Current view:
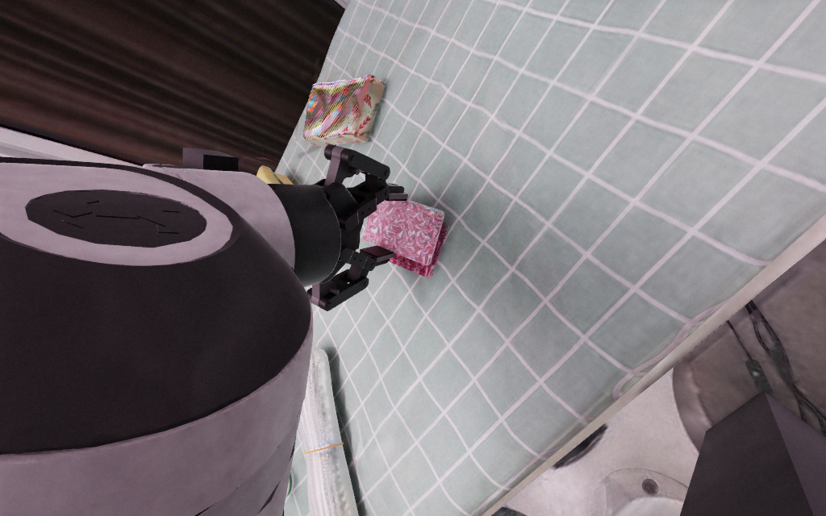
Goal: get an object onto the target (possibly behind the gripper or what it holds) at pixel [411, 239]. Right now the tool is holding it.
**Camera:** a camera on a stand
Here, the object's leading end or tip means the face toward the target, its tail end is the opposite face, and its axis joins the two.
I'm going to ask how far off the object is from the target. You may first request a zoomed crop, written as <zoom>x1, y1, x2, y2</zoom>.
<zoom>320, 170, 470, 320</zoom>
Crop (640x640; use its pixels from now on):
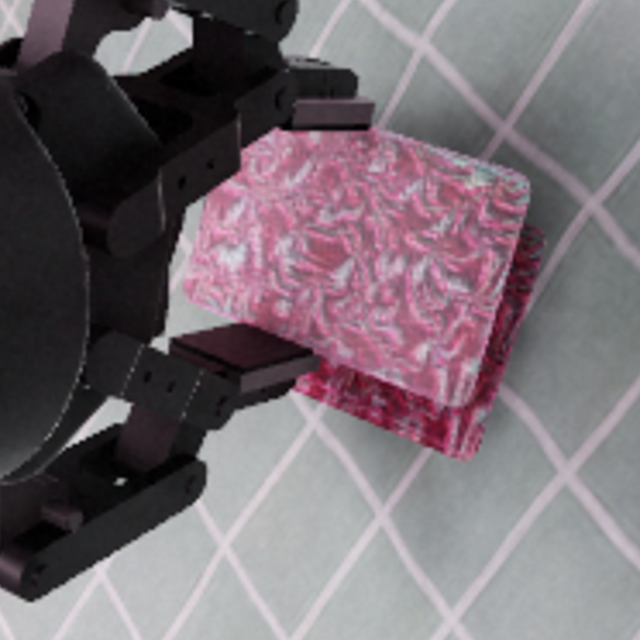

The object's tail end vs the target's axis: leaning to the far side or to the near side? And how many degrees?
Near side, 18 degrees

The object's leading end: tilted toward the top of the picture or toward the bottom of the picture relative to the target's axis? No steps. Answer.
Up

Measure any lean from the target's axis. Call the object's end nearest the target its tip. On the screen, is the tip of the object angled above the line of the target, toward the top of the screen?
Yes

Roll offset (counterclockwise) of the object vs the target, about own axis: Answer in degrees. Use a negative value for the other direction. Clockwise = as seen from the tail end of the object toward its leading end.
0

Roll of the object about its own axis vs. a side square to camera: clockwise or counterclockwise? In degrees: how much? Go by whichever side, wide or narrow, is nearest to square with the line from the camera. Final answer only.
Clockwise, 15 degrees

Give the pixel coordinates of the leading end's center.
[335, 283]

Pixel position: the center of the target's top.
[388, 297]

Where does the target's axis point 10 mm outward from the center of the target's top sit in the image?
[361, 290]

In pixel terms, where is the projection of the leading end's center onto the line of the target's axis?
[334, 283]

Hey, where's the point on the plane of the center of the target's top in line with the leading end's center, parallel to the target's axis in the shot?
[389, 298]
